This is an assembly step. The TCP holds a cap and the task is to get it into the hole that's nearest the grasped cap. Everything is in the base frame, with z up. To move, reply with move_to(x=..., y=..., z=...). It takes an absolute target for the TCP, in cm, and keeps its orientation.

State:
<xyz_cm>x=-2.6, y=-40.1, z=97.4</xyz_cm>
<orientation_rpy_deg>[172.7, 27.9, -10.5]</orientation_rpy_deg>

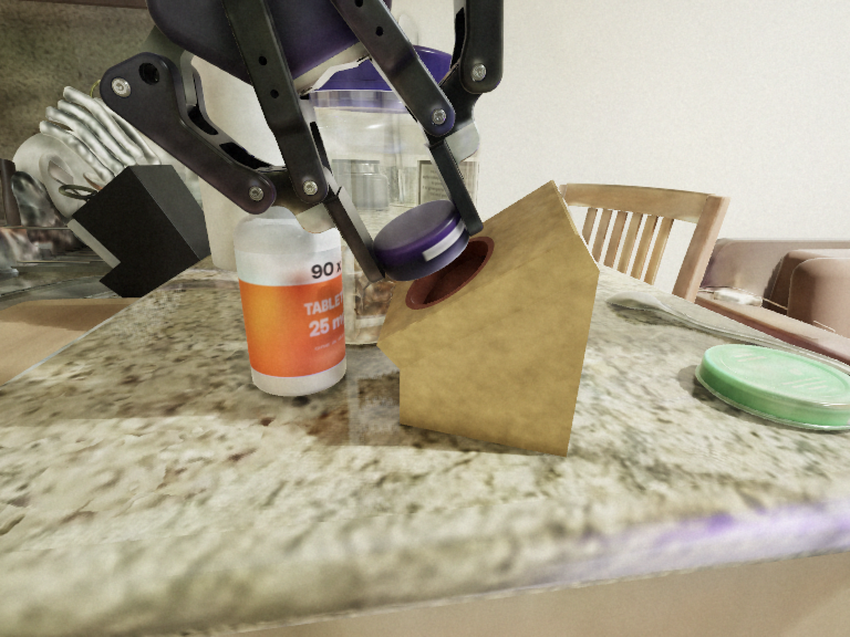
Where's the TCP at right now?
x=-2.6, y=-40.1, z=97.4
